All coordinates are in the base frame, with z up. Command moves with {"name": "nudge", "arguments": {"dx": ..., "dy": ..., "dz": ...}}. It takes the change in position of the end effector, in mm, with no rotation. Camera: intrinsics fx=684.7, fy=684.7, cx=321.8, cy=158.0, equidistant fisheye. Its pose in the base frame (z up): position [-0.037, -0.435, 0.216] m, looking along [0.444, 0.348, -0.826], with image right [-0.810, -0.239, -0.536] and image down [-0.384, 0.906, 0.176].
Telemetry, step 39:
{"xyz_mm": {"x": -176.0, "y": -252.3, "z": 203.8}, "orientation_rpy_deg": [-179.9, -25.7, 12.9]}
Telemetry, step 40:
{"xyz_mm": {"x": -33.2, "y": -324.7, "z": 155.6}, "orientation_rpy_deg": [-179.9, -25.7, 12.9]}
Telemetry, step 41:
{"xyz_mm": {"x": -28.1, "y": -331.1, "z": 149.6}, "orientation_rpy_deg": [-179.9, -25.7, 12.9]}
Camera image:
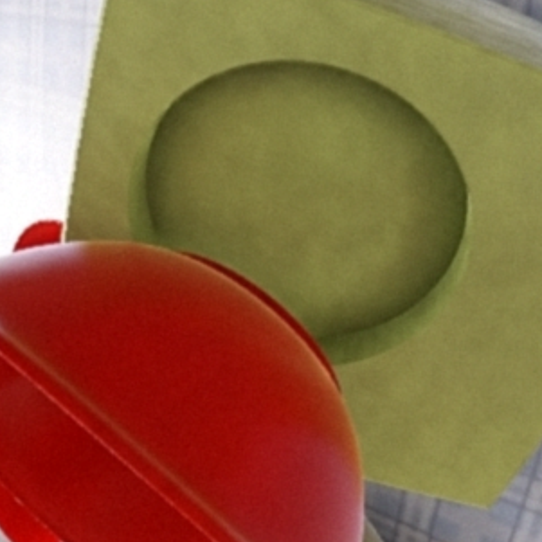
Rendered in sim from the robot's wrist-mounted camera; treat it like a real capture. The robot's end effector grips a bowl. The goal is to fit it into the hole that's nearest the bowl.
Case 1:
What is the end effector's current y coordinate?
-331.1 mm
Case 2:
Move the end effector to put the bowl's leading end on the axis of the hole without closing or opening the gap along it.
{"name": "nudge", "arguments": {"dx": -6.0, "dy": -20.3, "dz": -1.6}}
